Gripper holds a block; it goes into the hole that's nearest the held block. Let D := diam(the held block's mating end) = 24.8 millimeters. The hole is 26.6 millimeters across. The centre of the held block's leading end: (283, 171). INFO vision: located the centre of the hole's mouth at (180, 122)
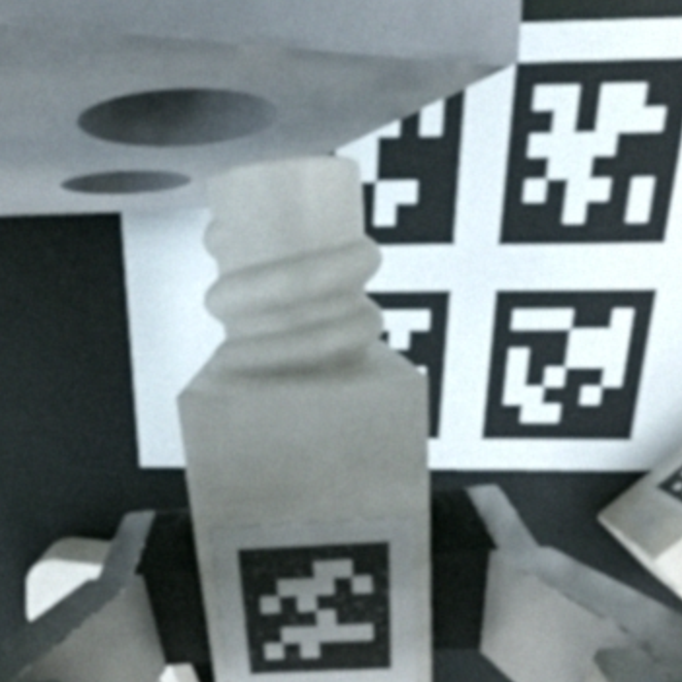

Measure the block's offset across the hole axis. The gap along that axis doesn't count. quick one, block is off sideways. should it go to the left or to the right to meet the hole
to the left
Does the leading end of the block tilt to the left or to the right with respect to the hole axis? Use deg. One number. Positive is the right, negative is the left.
-1
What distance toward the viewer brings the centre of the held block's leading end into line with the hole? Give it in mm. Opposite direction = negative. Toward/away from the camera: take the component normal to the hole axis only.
-4.3
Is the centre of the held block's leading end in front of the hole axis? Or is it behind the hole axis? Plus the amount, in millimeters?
in front, 4.3 mm
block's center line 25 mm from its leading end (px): (297, 359)
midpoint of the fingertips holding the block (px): (310, 532)
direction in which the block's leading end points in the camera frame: [-0.09, -0.96, -0.27]
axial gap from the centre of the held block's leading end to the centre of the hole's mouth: 7.7 mm
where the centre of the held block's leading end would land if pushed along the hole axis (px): (278, 105)
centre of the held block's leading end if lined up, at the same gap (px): (187, 184)
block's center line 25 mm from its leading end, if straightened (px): (295, 360)
